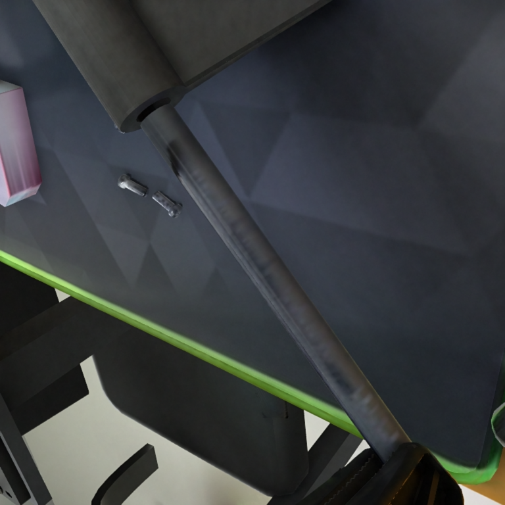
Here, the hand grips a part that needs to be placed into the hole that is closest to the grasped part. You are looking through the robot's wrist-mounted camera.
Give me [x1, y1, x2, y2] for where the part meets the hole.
[90, 40, 270, 220]
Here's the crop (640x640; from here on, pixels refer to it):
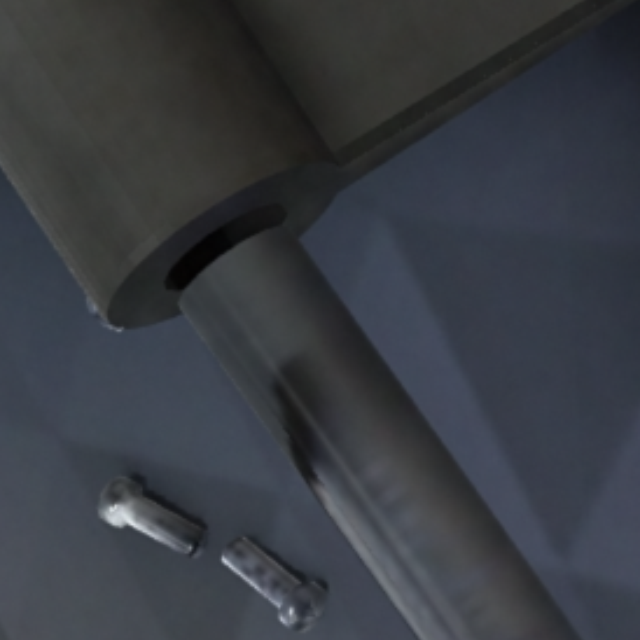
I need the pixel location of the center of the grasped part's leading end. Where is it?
[234, 267]
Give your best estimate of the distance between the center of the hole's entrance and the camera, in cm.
11.0 cm
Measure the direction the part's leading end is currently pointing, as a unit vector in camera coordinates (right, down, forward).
[-0.58, -0.81, -0.05]
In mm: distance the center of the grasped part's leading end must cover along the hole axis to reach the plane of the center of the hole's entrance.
2.4 mm
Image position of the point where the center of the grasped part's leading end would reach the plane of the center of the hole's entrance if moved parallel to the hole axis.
[209, 229]
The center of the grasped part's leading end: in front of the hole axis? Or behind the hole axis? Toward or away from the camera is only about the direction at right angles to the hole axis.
in front
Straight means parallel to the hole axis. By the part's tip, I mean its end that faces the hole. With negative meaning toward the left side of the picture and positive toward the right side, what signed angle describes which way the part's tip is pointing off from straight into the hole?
-2°
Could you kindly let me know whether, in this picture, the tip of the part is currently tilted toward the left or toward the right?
The tip is tilted toward the left.
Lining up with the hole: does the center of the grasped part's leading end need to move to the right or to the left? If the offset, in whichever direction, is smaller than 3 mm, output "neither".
neither
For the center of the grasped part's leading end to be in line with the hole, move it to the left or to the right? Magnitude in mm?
right, 0.2 mm
